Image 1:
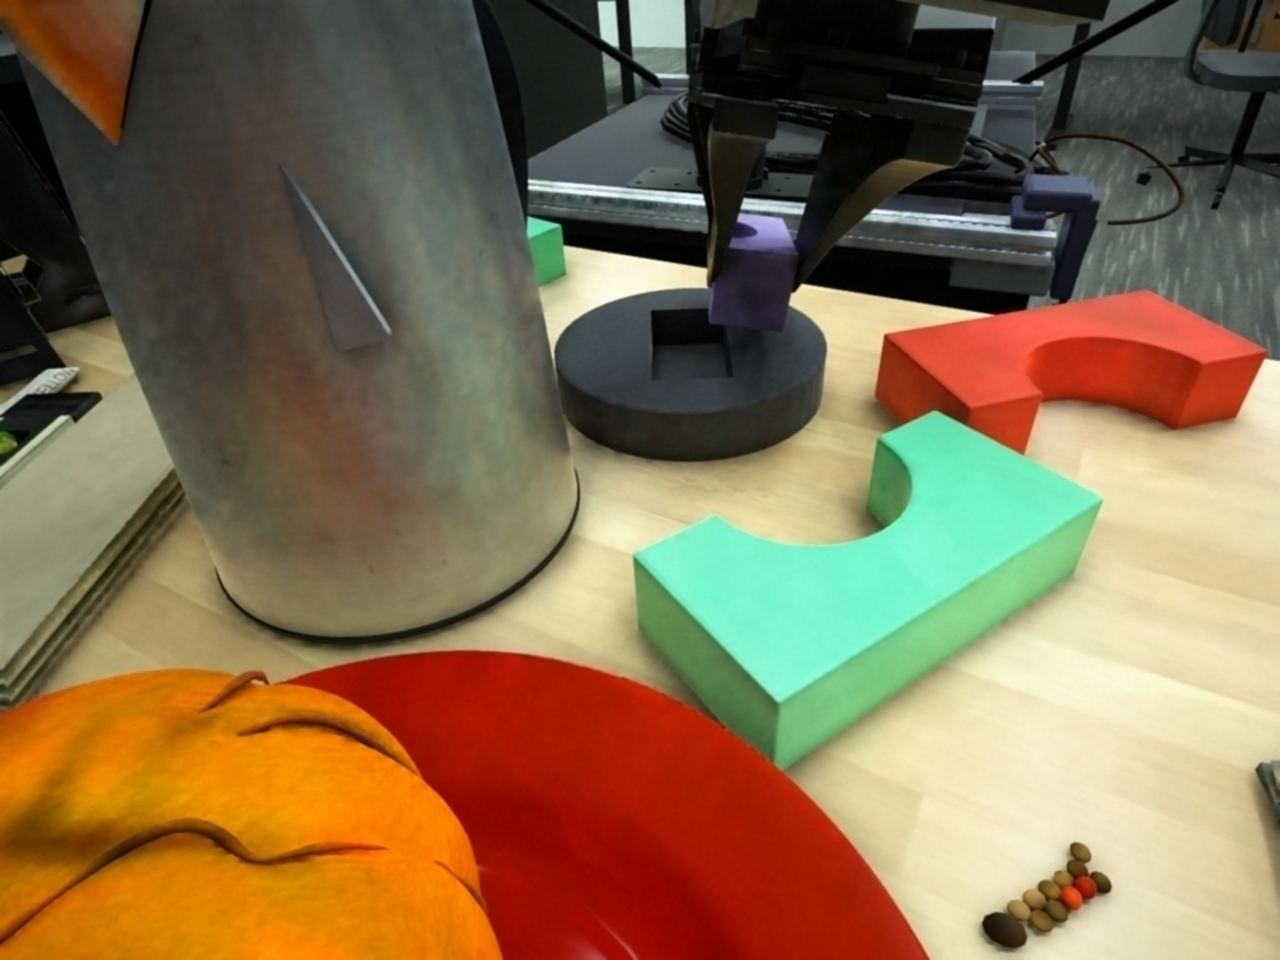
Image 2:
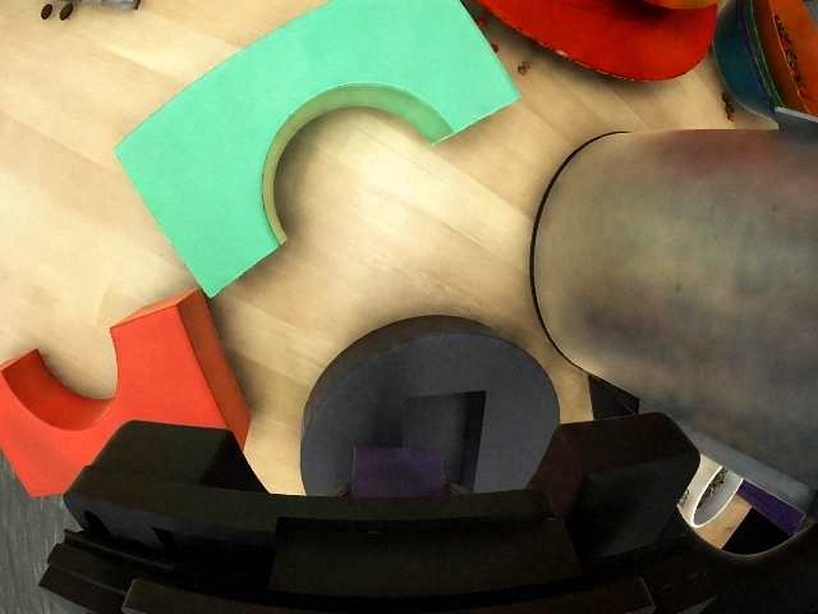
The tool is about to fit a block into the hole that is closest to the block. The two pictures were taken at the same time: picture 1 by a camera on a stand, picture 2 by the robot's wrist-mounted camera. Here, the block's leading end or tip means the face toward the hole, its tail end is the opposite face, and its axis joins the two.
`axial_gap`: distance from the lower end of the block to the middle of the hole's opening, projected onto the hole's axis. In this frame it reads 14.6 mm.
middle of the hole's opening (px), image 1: x=688, y=340
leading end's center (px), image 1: x=741, y=303
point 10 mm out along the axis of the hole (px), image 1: x=688, y=323
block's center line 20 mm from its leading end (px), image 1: x=748, y=265
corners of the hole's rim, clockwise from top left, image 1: x=650, y=310, x=723, y=307, x=733, y=377, x=648, y=380
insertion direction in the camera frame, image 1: [0.05, 0.80, 0.60]
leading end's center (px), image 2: x=392, y=505
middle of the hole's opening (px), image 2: x=441, y=462
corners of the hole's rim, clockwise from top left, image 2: x=404, y=397, x=486, y=389, x=470, y=511, x=400, y=522
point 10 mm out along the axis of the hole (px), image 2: x=447, y=473
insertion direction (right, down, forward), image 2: [-0.22, -0.24, 0.95]
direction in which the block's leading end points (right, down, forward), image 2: [-0.07, -0.33, 0.94]
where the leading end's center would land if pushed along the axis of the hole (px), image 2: x=386, y=486
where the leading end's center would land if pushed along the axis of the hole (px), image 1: x=740, y=328
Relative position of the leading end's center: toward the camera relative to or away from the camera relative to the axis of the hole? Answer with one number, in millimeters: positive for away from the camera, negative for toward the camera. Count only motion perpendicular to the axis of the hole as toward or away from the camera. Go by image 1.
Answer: 13.6
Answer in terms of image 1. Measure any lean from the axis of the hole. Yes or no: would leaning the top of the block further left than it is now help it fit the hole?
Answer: yes
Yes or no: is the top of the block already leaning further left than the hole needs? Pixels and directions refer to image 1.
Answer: no
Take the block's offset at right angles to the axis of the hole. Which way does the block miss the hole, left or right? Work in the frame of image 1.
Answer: right
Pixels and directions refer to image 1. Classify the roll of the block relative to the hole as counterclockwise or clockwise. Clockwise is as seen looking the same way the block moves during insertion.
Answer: clockwise
